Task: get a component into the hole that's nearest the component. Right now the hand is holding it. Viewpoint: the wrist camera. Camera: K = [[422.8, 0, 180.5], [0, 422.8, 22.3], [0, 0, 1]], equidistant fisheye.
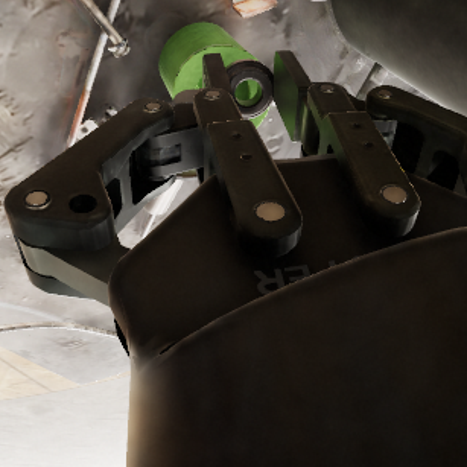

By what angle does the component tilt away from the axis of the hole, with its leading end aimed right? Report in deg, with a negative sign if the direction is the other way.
-2.6
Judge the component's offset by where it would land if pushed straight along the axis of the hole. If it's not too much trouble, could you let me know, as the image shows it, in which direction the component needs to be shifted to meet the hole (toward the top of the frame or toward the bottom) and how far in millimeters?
Toward the bottom of the frame, 5.8 mm
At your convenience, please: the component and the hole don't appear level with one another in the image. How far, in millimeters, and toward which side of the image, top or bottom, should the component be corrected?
Toward the bottom, 5.8 mm
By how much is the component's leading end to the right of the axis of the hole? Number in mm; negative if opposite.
8.4
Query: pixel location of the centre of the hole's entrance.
(222, 95)
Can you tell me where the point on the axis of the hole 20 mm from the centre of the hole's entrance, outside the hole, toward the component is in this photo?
(226, 104)
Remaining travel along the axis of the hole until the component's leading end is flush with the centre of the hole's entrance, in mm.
Hard to tell from nearly end-on: about 0 to 18 mm. A side view would settle it.
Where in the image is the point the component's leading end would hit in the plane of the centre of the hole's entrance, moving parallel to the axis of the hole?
(240, 82)
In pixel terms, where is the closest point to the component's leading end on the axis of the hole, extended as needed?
(224, 100)
